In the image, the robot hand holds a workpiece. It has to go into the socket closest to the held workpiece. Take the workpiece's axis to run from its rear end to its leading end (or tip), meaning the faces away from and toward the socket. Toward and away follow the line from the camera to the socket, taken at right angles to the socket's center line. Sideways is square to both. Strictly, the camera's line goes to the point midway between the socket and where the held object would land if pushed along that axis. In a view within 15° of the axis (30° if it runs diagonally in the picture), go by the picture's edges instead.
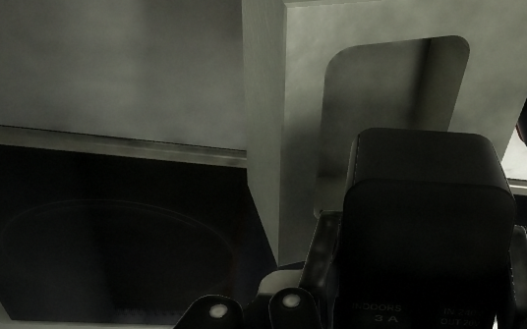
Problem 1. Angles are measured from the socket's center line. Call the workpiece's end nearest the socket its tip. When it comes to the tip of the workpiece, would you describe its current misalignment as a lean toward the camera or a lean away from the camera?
Away
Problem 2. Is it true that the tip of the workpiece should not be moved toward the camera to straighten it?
No
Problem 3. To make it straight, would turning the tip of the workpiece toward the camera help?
Yes
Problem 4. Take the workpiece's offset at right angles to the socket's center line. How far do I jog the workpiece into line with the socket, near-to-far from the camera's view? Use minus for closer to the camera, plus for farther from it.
-22 mm
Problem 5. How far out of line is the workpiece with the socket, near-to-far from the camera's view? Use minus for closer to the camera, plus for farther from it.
+22 mm
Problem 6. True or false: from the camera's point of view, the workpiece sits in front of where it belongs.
False
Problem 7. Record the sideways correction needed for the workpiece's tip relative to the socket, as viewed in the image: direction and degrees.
Left, 12°
